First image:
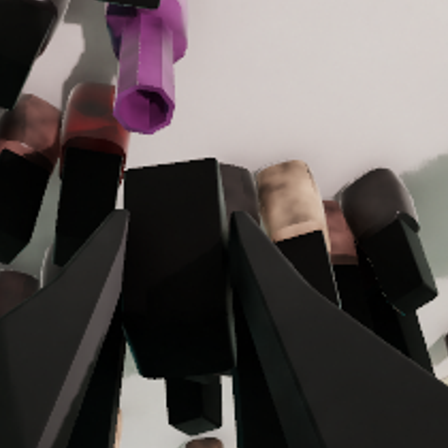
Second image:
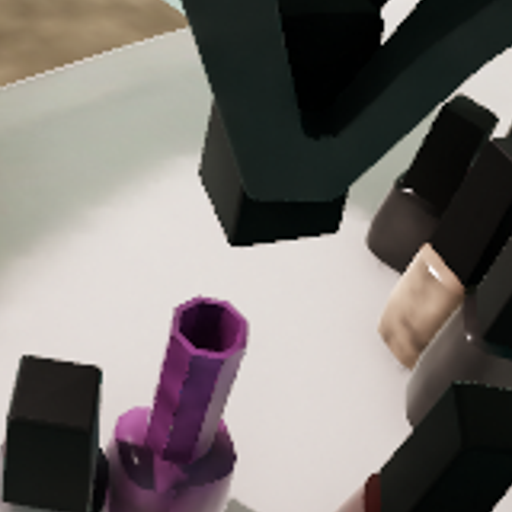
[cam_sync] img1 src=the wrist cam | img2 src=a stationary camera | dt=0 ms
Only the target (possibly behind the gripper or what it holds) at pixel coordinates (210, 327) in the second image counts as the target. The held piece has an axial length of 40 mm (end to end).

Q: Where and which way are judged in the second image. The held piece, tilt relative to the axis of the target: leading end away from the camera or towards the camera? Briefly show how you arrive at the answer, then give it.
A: If it were straight, the held piece would be seen about 51° from end-on
It's seen about 49° from end-on
Its tail end leans 51 - 49 = 2° towards the camera, so its leading end points away from the camera
=> Away
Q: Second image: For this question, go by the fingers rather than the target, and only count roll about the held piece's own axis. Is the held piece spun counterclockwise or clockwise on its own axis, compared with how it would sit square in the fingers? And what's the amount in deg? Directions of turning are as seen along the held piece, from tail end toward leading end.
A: Counterclockwise, 10°
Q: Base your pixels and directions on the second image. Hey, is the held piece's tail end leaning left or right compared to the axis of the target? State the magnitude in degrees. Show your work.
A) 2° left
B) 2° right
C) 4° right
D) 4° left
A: Leading end at (267, 200)
30 mm back along its center line: (299, 49)
If it were straight, that would be at (315, 49)
The difference has a component of 14.8 px left
At about 6.89 px/mm, that's 14.8 / 6.89 = 2.1 mm
Its tail end leans asin(2.1 / 30) = 4° that way, so its leading end points right
=> D
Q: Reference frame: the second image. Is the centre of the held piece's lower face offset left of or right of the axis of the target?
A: Right
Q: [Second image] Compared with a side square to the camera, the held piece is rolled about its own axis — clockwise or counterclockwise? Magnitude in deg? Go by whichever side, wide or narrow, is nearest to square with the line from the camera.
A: Counterclockwise, 28°
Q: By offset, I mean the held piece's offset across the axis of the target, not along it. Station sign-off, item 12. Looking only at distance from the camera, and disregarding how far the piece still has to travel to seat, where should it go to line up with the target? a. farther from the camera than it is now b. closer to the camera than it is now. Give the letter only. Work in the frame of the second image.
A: b
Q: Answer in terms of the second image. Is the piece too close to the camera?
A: No.
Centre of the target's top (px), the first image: (143, 110)
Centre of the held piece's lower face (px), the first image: (176, 200)
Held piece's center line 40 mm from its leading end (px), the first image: (181, 352)
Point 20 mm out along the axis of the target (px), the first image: (141, 164)
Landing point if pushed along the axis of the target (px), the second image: (236, 297)
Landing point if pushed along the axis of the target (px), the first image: (174, 130)
